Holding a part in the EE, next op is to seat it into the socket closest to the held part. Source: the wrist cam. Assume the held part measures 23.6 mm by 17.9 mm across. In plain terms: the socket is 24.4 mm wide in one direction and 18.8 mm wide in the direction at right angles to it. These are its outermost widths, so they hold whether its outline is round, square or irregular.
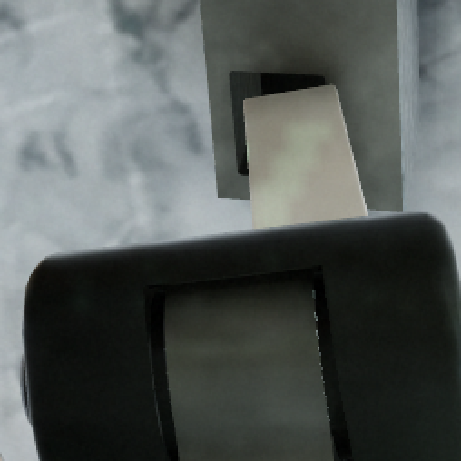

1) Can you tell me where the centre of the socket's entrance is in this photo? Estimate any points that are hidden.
(280, 126)
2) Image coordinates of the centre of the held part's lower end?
(298, 147)
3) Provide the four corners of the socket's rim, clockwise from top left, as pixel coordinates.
(229, 70), (324, 75), (330, 181), (237, 174)
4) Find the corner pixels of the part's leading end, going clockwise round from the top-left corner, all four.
(242, 97), (334, 82), (354, 195), (263, 210)
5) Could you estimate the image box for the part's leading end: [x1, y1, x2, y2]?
[242, 82, 354, 210]
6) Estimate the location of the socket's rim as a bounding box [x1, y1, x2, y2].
[229, 70, 330, 181]
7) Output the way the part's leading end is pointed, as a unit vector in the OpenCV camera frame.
[0.04, -0.21, 0.98]
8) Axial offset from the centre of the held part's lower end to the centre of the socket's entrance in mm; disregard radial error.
4.7 mm
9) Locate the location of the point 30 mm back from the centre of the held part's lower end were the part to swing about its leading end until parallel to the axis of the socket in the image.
(271, 243)
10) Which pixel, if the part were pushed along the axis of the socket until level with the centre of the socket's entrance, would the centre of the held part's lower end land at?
(302, 133)
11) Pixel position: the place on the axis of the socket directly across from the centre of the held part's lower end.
(276, 139)
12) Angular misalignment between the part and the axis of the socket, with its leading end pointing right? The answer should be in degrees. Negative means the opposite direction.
-9.3
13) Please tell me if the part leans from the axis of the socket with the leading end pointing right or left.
Left
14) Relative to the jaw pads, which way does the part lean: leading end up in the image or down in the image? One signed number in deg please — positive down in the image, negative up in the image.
-0.8
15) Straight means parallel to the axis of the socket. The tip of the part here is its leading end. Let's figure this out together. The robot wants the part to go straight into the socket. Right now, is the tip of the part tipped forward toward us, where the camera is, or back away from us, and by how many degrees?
Back away from us, 15.0 degrees.
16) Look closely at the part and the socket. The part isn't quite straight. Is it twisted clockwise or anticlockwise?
anticlockwise
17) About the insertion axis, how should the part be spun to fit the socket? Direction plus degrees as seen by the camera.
CW 7.0°
